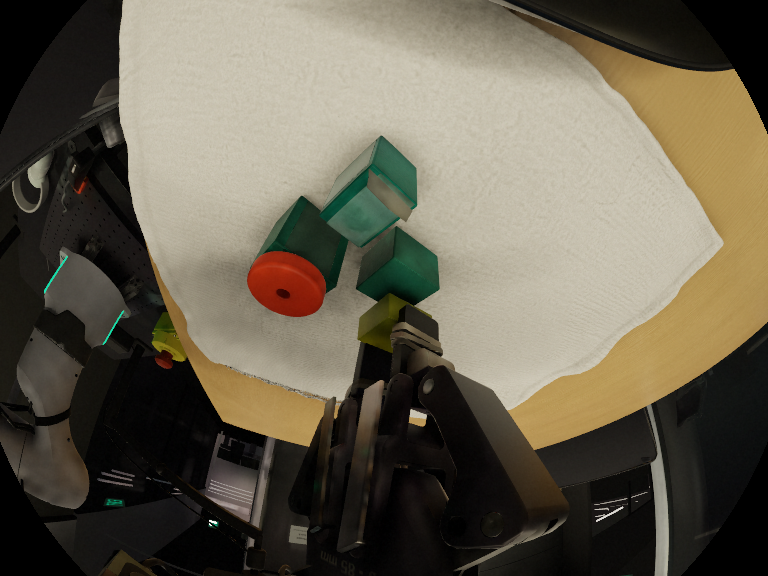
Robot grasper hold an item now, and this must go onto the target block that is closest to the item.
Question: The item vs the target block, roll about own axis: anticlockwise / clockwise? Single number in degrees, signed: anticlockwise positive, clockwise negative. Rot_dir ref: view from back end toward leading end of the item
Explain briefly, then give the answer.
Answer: Across its leading end, its midline runs from (373, 305) to (415, 326)
Matched to the target block, that would run from (373, 304) to (415, 326)
So it's rolled about 2° anticlockwise
=> +2
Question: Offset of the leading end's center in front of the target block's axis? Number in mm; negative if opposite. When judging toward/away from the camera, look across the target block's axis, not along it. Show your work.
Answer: Leading end at (395, 316), target block at (397, 289)
Gap along the axis ≈ 5.9 mm
Pushed straight on, it lands at (396, 307)
Its miss has a component of 17.8 px away from the viewer
Scale that way ≈ 1.2 px/mm
Offset = 17.8 / 1.2 = 14.8 mm
=> -14.8
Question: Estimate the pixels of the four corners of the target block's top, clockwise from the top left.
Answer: (354, 289), (393, 257), (440, 289), (400, 315)
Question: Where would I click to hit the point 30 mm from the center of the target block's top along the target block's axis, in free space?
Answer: (393, 340)
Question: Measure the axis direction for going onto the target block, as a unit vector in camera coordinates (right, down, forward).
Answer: [0.08, -0.75, 0.66]
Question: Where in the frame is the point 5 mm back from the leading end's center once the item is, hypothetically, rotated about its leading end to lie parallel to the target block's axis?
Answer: (395, 323)
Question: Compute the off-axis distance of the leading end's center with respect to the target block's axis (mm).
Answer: 14.8
